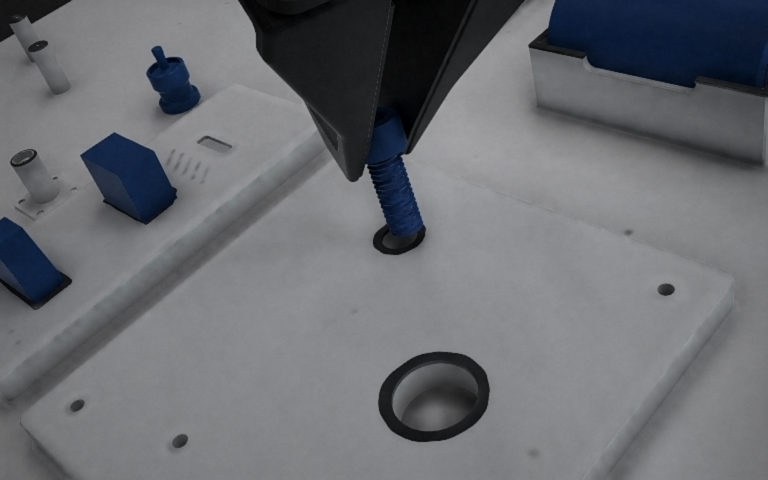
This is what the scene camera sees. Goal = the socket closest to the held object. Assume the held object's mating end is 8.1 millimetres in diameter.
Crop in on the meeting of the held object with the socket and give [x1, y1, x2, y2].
[340, 80, 520, 260]
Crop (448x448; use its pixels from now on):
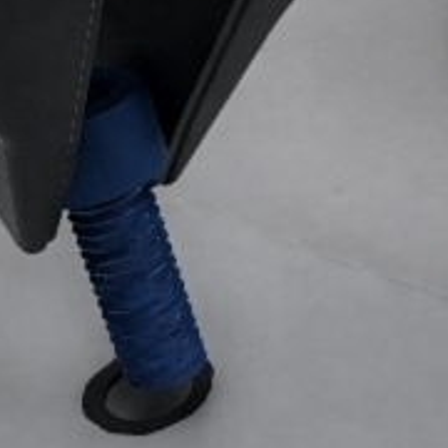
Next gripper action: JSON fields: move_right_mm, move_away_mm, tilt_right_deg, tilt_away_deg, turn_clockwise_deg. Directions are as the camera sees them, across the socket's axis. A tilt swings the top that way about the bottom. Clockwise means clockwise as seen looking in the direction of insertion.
{"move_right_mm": -2.2, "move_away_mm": 2.2, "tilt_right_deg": 2, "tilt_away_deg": -12, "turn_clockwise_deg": 0}
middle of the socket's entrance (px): [148, 388]
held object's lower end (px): [166, 368]
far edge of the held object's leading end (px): [160, 349]
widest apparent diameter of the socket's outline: 92 px
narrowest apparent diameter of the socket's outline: 58 px
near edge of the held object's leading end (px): [172, 388]
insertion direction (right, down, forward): [0.24, 0.73, 0.64]
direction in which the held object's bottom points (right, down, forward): [0.31, 0.83, 0.46]
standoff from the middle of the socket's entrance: 3.5 mm
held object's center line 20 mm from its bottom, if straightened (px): [116, 199]
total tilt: 12°
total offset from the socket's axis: 3.1 mm
